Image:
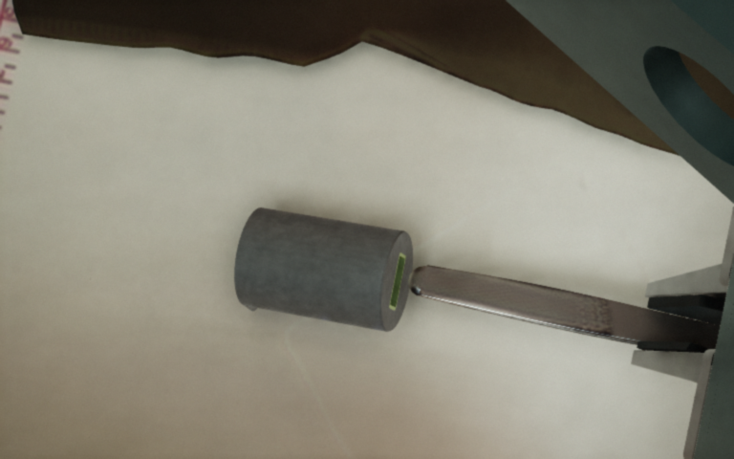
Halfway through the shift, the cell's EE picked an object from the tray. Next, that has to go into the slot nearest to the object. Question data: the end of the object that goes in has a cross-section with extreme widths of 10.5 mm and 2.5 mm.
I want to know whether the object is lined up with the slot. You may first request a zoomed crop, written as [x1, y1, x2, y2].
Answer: [330, 180, 540, 390]
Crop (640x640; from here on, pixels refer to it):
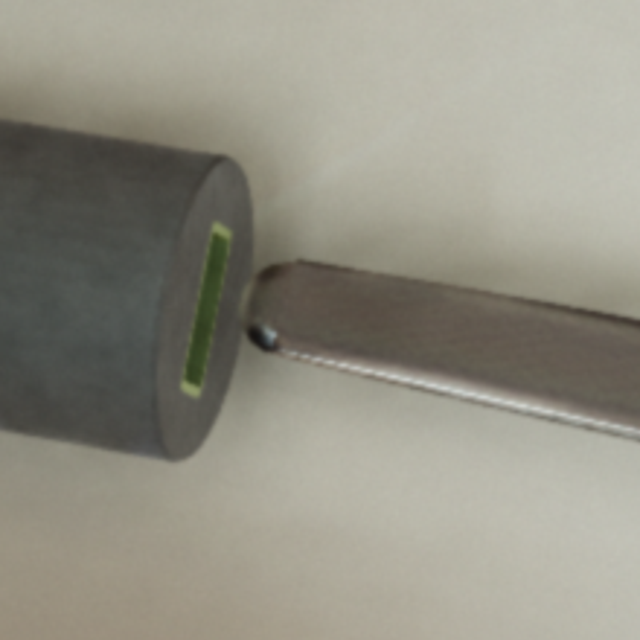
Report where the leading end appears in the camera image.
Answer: [240, 299]
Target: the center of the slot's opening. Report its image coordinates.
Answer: [206, 309]
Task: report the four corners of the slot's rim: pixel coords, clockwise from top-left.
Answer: [212, 230], [229, 240], [200, 388], [183, 380]
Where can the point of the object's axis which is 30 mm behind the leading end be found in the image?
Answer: [539, 356]
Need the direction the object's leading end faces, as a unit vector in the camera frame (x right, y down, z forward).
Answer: [-0.94, -0.17, 0.30]
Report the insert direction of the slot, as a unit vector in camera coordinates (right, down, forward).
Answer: [-0.94, -0.16, 0.29]
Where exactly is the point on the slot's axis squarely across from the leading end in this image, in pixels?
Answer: [232, 314]
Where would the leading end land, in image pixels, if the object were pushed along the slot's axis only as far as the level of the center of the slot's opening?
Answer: [214, 295]
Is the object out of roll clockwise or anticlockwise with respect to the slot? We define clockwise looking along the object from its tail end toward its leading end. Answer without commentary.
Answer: Clockwise
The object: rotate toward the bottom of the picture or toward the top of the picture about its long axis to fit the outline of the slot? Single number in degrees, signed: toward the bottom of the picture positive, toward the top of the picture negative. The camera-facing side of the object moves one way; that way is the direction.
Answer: +8
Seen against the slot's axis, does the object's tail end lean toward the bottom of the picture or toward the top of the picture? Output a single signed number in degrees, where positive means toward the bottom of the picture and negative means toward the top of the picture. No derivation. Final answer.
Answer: +1
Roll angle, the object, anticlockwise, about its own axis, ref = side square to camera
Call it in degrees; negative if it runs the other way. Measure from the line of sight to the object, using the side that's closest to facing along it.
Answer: -13
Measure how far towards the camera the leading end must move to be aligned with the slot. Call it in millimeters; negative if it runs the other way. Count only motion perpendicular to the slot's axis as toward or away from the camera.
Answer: +2.0
